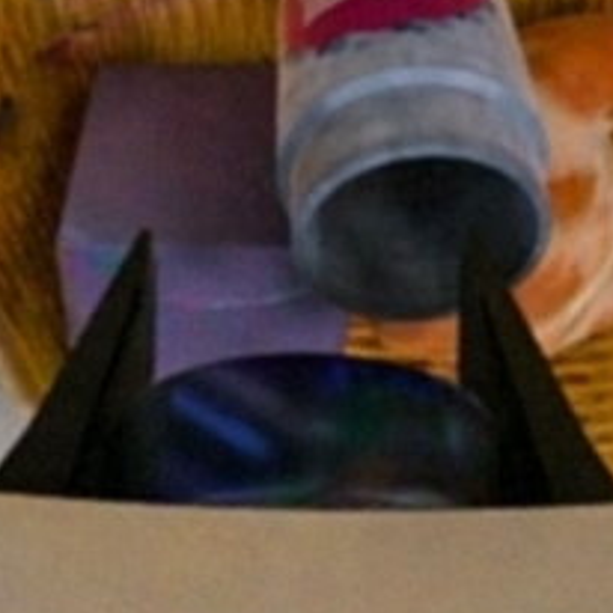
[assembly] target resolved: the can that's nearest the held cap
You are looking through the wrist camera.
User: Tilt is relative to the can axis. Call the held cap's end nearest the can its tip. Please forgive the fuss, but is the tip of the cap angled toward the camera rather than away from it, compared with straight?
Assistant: Yes
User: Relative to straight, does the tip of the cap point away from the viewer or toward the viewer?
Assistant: toward
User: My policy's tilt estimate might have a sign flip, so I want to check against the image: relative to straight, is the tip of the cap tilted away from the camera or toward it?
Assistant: The tip is tilted toward the camera.
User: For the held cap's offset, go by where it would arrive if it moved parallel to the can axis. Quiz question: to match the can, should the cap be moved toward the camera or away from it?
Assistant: Toward it
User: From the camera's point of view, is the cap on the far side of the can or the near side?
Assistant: The far side
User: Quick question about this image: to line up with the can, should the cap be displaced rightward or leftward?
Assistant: It should be displaced rightward.
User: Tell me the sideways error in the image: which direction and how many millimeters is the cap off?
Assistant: Left, 17.9 mm
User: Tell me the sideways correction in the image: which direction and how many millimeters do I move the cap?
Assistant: Right, 17.9 mm
